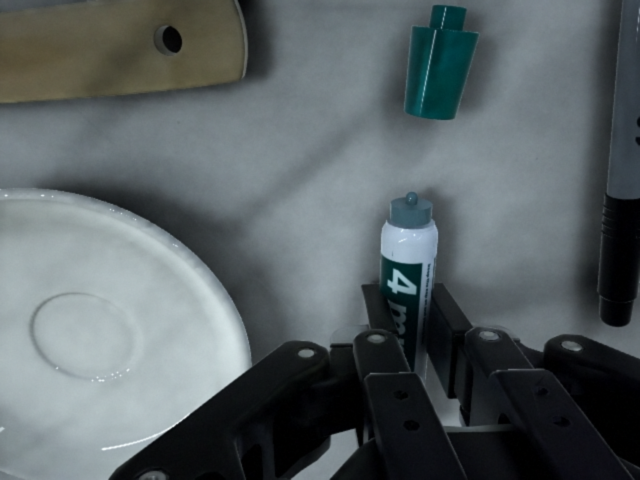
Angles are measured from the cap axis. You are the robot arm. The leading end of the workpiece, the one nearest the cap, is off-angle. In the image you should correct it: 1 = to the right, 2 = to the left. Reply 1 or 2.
1
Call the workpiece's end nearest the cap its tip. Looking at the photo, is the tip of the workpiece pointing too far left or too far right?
It's pointing too far left.
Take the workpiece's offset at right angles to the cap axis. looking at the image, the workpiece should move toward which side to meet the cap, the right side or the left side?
the right side
